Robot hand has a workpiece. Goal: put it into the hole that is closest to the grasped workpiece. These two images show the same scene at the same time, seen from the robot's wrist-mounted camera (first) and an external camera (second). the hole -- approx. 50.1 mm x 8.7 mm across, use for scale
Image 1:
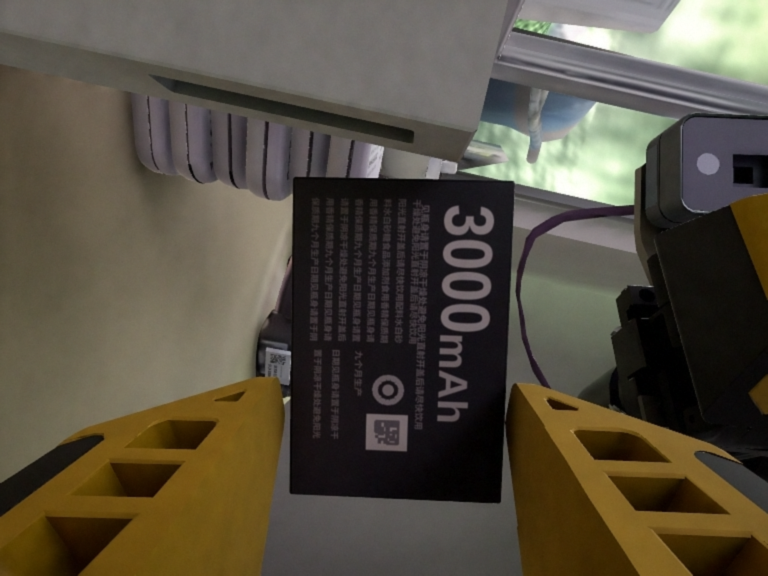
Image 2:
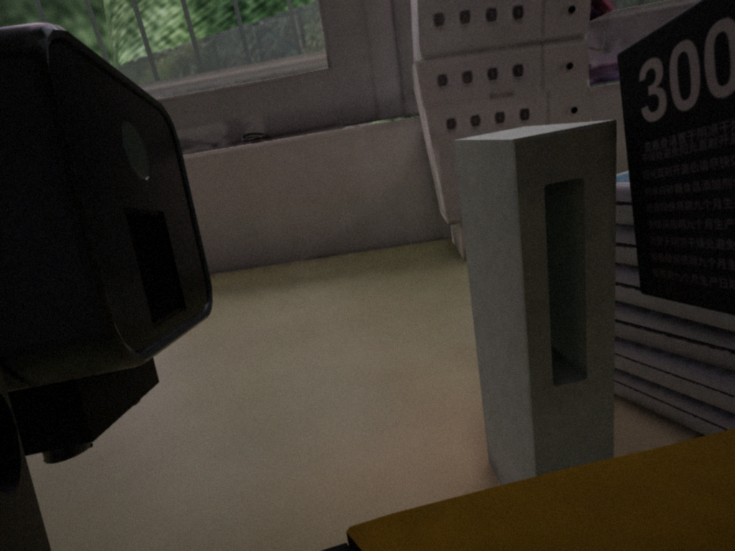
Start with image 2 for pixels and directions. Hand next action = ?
Swing the workpiece's tail end 10° toward the bottom of the picture and 6° away from the viewer, pivoting on its leading end. Shift the workpiece 27 mm toward the bottom of the picture. Then guide it straight in.
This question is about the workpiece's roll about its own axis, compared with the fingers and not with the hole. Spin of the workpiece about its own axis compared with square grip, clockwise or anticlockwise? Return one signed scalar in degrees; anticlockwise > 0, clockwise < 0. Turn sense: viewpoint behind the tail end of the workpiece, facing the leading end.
0
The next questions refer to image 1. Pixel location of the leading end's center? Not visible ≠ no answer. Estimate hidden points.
(403, 180)
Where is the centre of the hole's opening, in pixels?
(285, 110)
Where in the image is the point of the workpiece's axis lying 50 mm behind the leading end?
(396, 403)
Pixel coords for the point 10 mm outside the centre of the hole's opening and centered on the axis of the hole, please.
(274, 162)
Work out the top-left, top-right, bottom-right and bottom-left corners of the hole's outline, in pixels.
(145, 73), (414, 130), (413, 144), (171, 92)
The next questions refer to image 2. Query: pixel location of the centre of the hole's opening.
(567, 290)
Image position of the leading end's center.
(642, 175)
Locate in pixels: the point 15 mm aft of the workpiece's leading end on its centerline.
(705, 164)
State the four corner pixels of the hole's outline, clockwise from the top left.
(544, 184), (583, 177), (587, 379), (553, 386)
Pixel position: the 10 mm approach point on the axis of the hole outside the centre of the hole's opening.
(593, 306)
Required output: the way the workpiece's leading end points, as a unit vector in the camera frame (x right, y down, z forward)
[-0.04, -0.12, 0.99]
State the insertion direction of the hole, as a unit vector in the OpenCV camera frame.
[-0.08, -0.30, 0.95]
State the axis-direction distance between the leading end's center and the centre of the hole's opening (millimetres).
6 mm
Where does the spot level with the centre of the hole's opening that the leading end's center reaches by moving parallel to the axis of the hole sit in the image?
(623, 173)
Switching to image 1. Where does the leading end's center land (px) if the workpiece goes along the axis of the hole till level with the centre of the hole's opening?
(408, 153)
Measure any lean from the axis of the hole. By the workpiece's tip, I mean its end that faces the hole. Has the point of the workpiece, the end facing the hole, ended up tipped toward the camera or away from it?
Away from it
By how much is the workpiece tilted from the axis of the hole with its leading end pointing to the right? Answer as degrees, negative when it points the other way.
-11
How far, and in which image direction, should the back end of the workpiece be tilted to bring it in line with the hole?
11° to the left
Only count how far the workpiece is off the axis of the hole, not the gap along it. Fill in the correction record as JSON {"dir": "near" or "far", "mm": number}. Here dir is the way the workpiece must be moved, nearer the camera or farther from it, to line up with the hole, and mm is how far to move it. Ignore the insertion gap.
{"dir": "near", "mm": 8}
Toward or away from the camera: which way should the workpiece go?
Toward the camera
